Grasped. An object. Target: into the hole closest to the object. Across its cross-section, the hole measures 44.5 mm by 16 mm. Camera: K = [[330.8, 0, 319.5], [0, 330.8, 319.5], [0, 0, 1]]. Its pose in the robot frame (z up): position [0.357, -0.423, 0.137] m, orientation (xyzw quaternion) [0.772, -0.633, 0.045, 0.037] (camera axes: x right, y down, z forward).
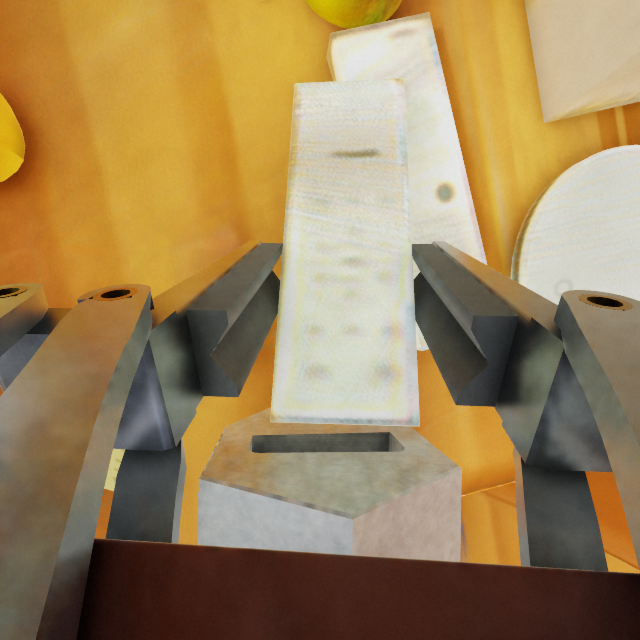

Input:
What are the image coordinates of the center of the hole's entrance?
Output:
(326, 442)

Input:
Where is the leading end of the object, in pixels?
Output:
(343, 425)

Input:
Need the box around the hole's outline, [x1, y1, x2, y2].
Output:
[249, 432, 402, 452]

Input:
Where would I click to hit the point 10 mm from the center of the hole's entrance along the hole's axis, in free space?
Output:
(326, 409)

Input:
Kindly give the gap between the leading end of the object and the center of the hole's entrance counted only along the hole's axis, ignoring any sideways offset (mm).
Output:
5.4 mm

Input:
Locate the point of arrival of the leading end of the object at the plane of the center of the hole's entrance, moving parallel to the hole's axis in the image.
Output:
(342, 443)

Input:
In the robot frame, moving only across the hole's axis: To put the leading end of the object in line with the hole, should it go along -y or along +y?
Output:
+y

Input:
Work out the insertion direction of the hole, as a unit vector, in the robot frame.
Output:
[-0.98, -0.18, 0.00]

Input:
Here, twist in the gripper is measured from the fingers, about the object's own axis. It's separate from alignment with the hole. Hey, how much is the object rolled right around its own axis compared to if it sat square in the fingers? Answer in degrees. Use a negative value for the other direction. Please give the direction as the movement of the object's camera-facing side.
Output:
0

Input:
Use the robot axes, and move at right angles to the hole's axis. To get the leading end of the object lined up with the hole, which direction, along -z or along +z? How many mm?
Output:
-z, 0.9 mm

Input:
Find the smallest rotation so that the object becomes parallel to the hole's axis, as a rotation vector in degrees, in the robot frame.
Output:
[3, -18, 4]

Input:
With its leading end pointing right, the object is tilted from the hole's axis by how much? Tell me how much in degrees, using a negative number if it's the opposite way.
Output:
-1

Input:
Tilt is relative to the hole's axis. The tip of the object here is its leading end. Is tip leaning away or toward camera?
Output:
toward

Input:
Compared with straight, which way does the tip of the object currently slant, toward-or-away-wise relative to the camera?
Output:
Toward the camera

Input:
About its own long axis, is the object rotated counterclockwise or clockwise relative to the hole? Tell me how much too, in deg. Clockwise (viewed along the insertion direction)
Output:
clockwise, 10°

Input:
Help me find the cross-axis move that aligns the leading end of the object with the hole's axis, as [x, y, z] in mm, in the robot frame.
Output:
[-0.9, 4.8, -0.9]

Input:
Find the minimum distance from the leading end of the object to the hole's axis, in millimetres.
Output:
4.9 mm
